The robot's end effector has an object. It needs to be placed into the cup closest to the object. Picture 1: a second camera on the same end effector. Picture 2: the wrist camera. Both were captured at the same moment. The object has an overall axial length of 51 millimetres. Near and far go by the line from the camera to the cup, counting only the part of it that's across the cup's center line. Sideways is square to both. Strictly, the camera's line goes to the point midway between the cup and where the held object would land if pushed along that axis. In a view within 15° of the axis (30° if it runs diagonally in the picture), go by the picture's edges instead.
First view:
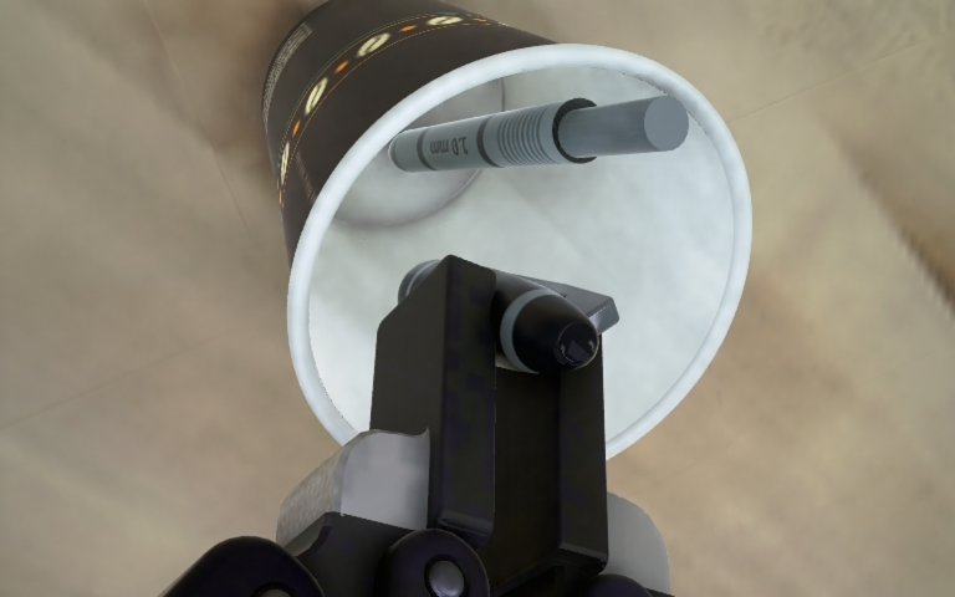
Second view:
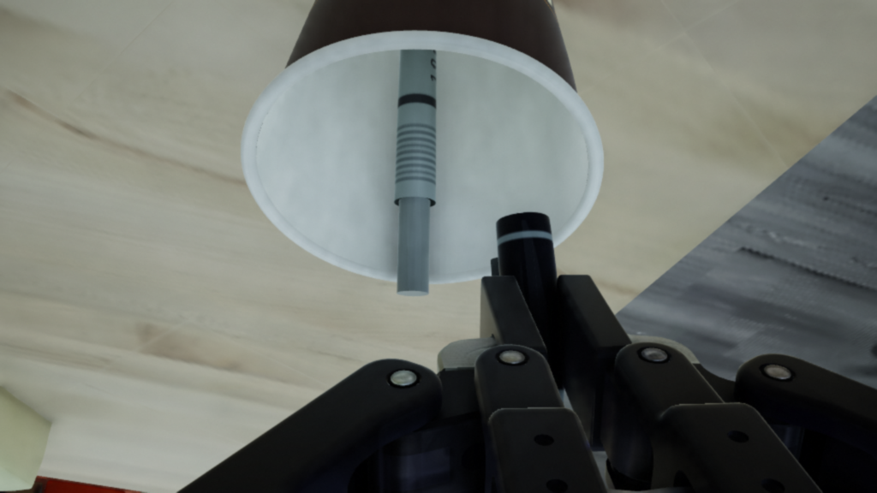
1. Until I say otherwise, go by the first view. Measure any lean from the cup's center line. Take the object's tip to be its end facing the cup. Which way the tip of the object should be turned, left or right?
It should be turned to the right.
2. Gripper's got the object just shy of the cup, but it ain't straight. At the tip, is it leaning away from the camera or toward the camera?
Away
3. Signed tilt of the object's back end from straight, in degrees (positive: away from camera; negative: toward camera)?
-16°
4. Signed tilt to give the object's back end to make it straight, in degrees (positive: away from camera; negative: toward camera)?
+16°
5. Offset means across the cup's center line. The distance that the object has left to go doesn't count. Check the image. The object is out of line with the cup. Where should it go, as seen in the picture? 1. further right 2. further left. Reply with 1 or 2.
1
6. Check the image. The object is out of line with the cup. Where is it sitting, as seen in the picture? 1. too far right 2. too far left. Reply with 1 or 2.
2
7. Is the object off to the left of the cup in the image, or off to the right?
It's off to the left.
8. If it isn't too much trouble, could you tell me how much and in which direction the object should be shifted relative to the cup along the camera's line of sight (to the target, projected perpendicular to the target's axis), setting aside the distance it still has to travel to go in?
19.3 mm away from the camera
